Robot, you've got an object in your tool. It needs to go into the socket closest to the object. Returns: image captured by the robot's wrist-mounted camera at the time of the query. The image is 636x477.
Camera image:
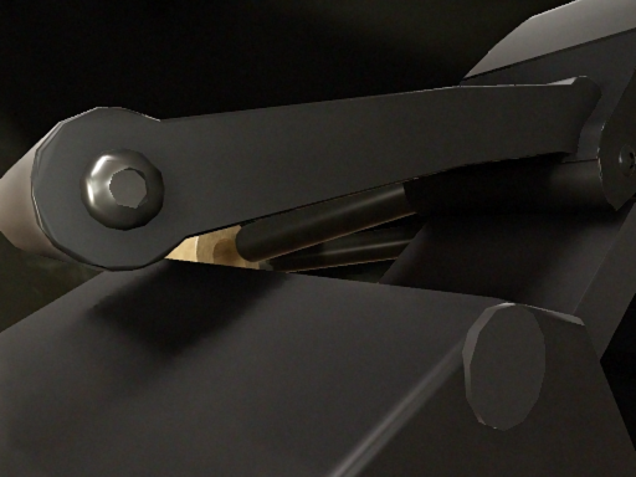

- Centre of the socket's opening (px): (229, 260)
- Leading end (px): (247, 245)
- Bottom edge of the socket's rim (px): (236, 282)
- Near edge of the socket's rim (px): (214, 265)
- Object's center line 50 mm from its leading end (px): (370, 203)
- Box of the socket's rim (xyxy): [212, 238, 245, 282]
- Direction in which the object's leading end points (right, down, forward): [-0.79, 0.25, 0.56]
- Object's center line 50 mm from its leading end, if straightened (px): (373, 205)
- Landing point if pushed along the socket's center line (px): (230, 250)
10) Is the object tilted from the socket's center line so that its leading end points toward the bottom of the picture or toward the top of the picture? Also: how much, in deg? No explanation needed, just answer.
Down, 1 degree
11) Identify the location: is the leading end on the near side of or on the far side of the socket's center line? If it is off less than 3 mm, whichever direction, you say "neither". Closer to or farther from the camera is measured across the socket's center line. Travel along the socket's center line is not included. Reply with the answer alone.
neither
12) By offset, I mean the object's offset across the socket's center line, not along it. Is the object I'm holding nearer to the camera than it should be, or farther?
It's farther than it should be.
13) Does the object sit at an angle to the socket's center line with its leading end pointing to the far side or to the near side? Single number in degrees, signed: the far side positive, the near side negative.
1
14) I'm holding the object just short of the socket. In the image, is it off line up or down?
up
